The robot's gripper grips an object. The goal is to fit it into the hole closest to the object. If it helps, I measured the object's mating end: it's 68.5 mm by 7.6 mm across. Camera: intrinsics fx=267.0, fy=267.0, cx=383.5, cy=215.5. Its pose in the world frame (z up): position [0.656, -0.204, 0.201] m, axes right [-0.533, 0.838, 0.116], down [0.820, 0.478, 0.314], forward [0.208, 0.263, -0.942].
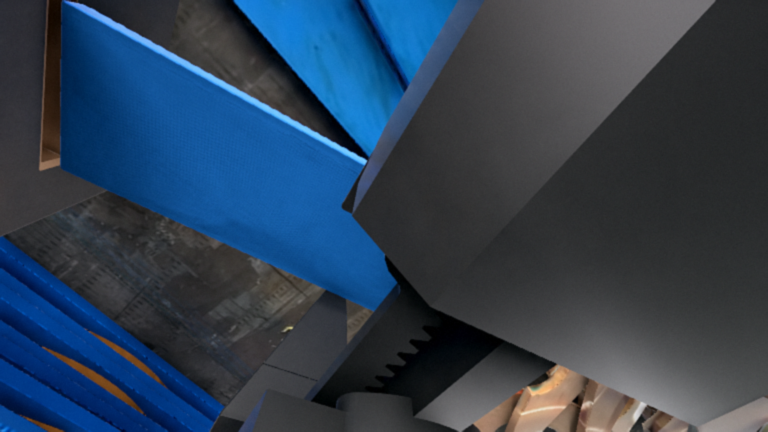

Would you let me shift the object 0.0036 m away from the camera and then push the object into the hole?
Yes. It's already straight, so go ahead.
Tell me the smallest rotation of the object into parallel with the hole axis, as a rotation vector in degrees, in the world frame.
[0, 0, -1]
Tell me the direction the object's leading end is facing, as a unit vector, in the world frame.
[0.02, -1.00, 0.00]
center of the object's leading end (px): [67, 92]
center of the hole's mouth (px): [57, 87]
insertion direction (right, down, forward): [-0.84, -0.48, -0.26]
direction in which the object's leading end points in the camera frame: [-0.85, -0.46, -0.26]
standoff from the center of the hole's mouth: 0.0062 m
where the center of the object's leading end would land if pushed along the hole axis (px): [49, 83]
